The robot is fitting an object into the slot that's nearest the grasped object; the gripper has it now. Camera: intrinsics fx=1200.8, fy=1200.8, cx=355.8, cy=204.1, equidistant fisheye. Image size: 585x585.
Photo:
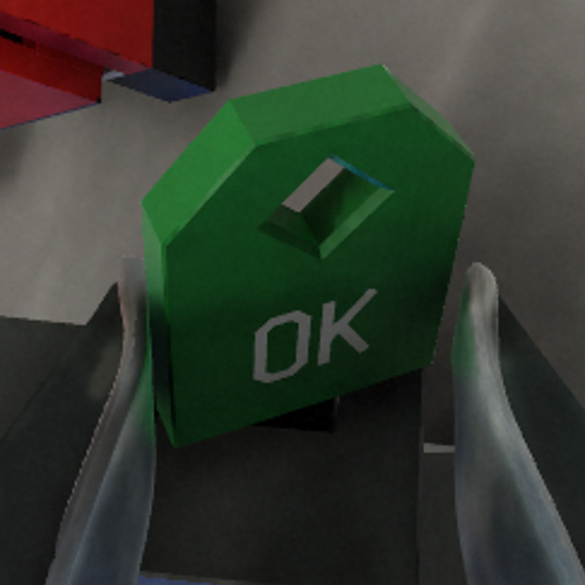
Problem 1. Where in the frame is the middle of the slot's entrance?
[199, 391]
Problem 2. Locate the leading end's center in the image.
[297, 386]
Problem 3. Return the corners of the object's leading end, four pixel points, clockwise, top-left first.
[155, 406], [408, 325], [433, 365], [174, 450]
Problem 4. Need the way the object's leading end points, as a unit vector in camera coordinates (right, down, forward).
[-0.08, 0.70, 0.71]
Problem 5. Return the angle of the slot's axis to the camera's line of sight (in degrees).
24.5°
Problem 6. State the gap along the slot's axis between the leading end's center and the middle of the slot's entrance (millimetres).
5 mm
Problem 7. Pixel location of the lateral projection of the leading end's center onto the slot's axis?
[197, 370]
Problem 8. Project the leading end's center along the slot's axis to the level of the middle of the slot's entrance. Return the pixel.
[295, 406]
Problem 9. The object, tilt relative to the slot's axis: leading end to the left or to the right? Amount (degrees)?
Left, 0.8°
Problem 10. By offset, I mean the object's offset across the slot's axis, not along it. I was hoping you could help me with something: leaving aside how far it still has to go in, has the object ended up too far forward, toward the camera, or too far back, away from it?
forward
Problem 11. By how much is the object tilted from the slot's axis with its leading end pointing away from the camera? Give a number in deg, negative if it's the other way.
-11.1
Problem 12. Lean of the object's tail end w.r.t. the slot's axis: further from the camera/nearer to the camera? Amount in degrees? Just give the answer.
Further, 11.1°
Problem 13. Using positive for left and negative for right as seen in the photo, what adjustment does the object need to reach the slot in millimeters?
+11 mm
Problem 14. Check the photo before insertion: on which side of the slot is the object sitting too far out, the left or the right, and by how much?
The right, 11 mm
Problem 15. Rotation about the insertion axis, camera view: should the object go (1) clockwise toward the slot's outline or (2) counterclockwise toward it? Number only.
1
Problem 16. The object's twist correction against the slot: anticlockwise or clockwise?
The twist correction is clockwise.
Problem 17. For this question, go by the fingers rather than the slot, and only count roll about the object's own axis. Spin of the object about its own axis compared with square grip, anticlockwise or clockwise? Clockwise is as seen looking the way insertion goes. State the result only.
Anticlockwise
